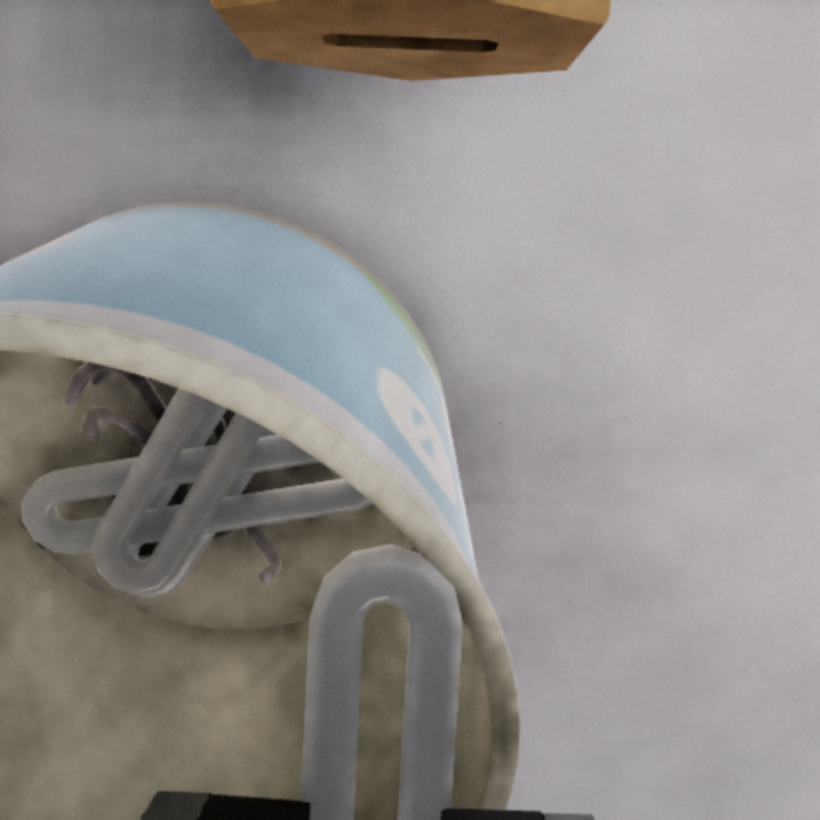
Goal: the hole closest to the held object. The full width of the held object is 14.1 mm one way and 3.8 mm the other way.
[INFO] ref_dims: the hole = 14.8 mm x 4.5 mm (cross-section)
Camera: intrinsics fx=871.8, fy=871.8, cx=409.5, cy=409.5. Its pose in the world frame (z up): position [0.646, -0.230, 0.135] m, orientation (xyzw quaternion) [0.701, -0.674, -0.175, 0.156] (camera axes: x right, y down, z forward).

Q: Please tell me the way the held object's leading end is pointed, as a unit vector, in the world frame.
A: [0.93, -0.02, -0.37]
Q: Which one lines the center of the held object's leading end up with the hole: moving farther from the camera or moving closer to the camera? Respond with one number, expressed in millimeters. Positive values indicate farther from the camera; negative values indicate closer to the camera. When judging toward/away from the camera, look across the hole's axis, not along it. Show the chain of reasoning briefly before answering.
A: Leading end at [390, 547], hole at [410, 43]
Gap along the axis ≈ 44.3 mm
Pushed straight in, it lands at [409, 37]
Its miss has a component of 5.6 px closer to the camera
Scale that way ≈ 2.79 px/mm
Offset = 5.6 / 2.79 = 2.0 mm
Final answer: 2.0
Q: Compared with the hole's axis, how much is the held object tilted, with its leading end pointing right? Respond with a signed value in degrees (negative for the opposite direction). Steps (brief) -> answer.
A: Leading end at [390, 547]
20 mm back along its center line: [378, 754]
If it were straight, that would be at [383, 745]
The difference has a component of 3.8 px left
At about 10.48 px/mm, that's 3.8 / 10.48 = 0.4 mm
Its rear end leans asin(0.4 / 20) = 1° that way, so its leading end points right
Final answer: 1
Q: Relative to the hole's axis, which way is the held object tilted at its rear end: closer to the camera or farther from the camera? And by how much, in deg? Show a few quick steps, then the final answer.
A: Leading end at [390, 547]
20 mm back along its center line: [378, 754]
If it were straight, that would be at [383, 745]
The difference has a component of 9.8 px closer to the camera
At about 5.93 px/mm, that's 9.8 / 5.93 = 1.7 mm
Its rear end leans asin(1.7 / 20) = 5° that way, so its leading end points farther from the camera
Final answer: Closer, 5°
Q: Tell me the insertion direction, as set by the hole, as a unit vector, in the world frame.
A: [0.96, 0.00, -0.29]
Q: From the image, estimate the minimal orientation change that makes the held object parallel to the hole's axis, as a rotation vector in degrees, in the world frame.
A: [0, -5, 1]
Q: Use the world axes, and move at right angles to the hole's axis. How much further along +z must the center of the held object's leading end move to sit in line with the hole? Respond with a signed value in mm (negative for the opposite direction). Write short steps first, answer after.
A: Move right ≈ 0.1 mm, along [-0.01, -1.00, -0.03]
Move farther from the camera ≈ 2.0 mm, along [-0.29, 0.03, -0.96]
z: 0.1 × -0.03 + 2.0 × -0.96 = -1.9 mm
Final answer: -1.9
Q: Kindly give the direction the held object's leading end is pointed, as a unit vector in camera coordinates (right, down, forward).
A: [0.06, -0.99, -0.10]
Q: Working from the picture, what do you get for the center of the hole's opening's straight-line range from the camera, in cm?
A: 8.1 cm
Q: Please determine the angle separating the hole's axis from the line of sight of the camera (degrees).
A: 78°
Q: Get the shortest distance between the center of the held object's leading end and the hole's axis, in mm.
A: 2.0 mm
